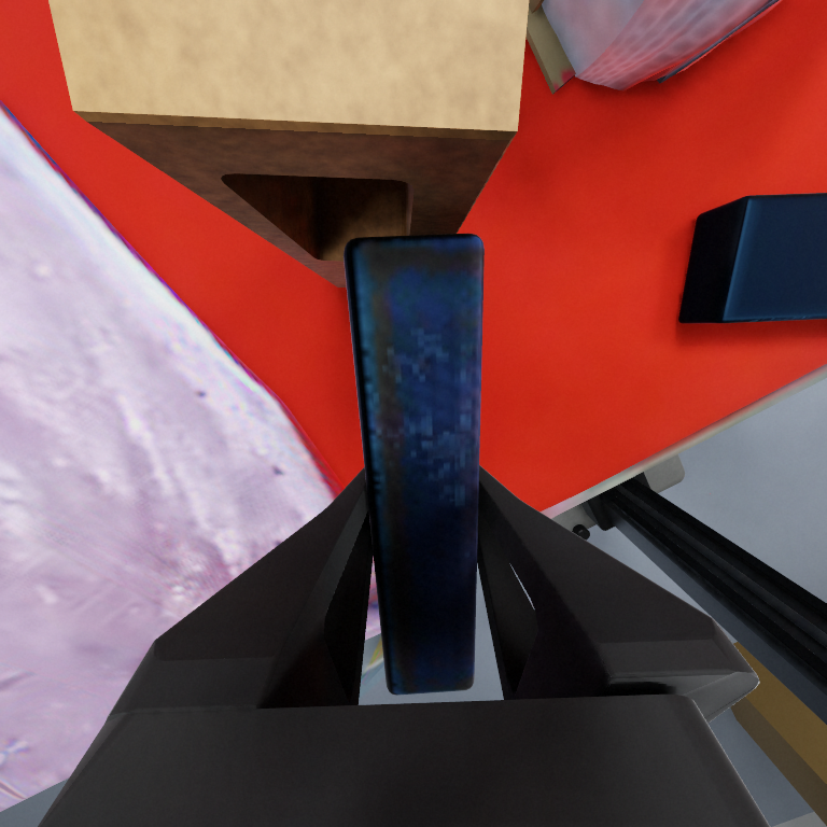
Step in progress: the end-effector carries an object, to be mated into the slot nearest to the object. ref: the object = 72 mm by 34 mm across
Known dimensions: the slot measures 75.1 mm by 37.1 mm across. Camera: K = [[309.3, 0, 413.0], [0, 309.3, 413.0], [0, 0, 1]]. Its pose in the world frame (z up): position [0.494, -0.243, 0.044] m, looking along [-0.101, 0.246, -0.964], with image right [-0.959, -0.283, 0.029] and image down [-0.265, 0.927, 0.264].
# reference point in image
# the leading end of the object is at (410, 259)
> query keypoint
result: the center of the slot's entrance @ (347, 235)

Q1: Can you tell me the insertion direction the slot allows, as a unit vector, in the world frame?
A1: [0.27, -0.96, 0.00]
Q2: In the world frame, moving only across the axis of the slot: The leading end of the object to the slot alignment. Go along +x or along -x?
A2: +x
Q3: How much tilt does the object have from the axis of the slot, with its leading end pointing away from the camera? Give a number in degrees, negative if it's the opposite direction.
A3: -2
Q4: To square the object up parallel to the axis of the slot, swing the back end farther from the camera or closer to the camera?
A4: closer
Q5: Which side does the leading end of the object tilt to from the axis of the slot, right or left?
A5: left
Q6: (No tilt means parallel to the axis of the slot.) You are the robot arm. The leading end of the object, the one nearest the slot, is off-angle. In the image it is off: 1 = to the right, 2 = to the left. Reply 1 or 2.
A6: 2
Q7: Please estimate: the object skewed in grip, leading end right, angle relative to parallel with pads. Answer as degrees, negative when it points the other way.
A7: 0
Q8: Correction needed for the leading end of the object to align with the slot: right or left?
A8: left
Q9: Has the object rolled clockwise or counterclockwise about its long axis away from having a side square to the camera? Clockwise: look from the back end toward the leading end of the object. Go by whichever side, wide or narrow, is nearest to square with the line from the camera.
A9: clockwise
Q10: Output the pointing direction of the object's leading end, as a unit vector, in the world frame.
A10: [0.32, -0.95, 0.04]
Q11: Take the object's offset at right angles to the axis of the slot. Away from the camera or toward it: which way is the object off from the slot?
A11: away
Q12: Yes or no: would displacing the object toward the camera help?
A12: Yes
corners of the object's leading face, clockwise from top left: (343, 234), (484, 229), (444, 271), (372, 274)
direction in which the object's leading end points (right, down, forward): [-0.04, -0.95, -0.30]
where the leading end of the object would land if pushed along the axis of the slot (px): (410, 245)
